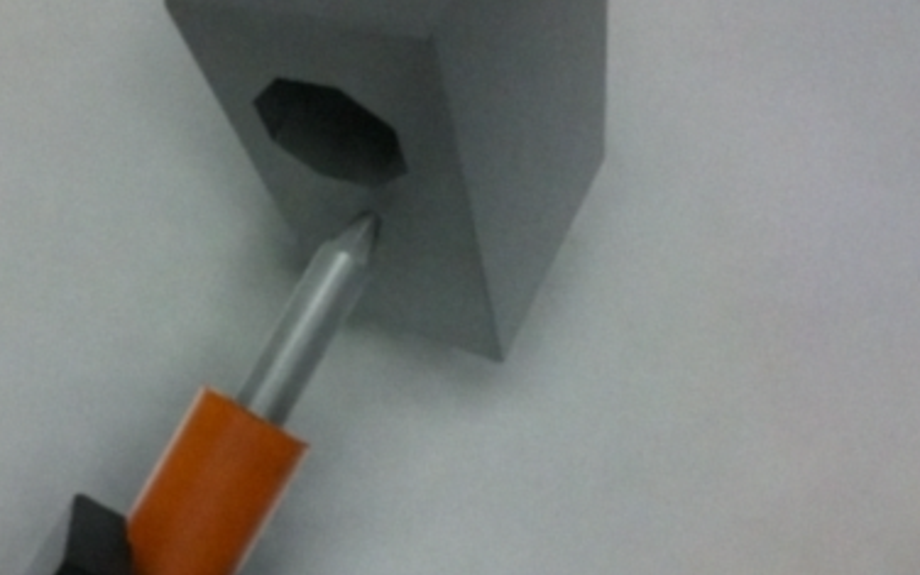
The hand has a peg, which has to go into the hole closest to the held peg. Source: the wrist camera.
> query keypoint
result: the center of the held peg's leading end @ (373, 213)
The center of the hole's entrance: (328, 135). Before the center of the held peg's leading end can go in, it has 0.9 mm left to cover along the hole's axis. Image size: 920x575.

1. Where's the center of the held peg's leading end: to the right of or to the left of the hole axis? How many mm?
Right, 8 mm

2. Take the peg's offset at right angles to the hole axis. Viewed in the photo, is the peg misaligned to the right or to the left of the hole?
Right

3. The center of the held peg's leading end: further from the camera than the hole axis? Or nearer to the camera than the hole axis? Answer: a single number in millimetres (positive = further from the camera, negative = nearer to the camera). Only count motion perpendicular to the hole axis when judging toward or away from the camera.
+9

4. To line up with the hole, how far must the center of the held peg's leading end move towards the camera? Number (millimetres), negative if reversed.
+9

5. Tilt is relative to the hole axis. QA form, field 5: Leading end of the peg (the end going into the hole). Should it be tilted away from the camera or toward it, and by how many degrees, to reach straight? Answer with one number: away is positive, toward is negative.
12°

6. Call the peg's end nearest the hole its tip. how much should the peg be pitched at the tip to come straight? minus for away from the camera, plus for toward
-12°

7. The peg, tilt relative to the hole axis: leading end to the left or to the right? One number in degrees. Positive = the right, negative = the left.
+1

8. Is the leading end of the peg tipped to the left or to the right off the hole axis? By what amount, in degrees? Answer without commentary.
Right, 1°

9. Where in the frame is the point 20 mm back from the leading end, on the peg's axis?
(283, 368)

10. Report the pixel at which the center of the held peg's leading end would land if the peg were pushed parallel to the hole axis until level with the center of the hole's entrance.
(376, 206)

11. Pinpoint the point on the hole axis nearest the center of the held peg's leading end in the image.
(324, 143)

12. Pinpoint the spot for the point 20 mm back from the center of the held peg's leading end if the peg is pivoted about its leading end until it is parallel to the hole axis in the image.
(289, 365)

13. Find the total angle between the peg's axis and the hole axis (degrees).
12°
